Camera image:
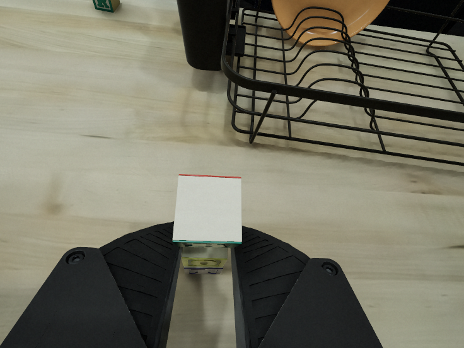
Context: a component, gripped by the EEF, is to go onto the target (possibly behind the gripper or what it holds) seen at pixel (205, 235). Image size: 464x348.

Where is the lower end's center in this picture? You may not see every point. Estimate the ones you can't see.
(207, 219)

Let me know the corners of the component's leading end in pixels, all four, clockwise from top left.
(182, 191), (233, 193), (233, 248), (178, 246)

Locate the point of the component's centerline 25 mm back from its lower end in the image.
(208, 209)

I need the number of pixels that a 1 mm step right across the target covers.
1.5

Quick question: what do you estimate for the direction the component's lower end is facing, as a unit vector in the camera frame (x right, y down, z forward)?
[-0.09, 0.36, 0.93]

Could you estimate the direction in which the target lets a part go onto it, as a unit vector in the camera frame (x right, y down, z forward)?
[-0.11, 0.51, 0.86]

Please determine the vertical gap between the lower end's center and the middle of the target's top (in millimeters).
32 mm

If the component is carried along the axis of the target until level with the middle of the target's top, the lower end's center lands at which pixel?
(204, 235)

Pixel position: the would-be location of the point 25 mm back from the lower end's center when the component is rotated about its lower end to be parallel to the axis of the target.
(209, 200)

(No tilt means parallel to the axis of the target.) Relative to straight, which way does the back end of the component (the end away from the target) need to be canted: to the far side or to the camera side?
Far side

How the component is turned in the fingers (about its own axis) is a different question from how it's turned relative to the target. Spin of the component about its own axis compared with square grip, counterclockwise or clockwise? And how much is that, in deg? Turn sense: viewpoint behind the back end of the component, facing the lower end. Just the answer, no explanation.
Counterclockwise, 1.2°
